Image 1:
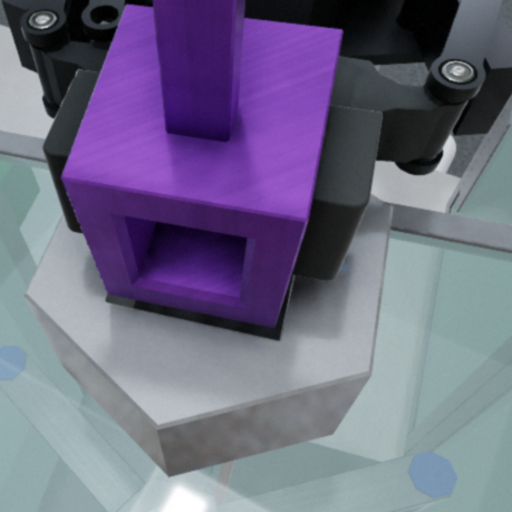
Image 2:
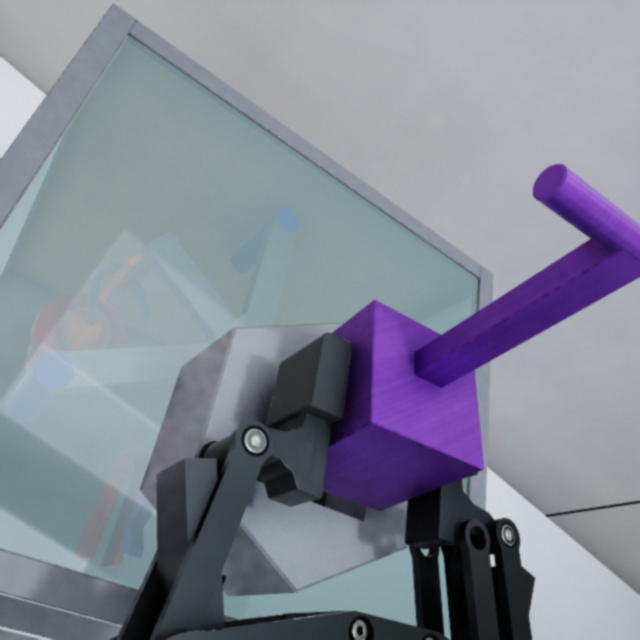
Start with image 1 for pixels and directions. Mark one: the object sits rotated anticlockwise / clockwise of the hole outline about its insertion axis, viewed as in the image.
anticlockwise
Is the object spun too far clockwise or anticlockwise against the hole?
anticlockwise
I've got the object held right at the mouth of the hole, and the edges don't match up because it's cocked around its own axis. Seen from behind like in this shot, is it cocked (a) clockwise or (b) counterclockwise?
b
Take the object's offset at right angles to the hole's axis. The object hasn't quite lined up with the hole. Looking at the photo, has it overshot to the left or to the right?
It has overshot to the left.
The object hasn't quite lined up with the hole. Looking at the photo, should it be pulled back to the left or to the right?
It should be pulled back to the right.
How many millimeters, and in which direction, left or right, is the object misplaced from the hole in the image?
0.8 mm, left
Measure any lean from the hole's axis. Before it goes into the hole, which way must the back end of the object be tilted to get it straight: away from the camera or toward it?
The back end must be tilted 7° away from the camera.
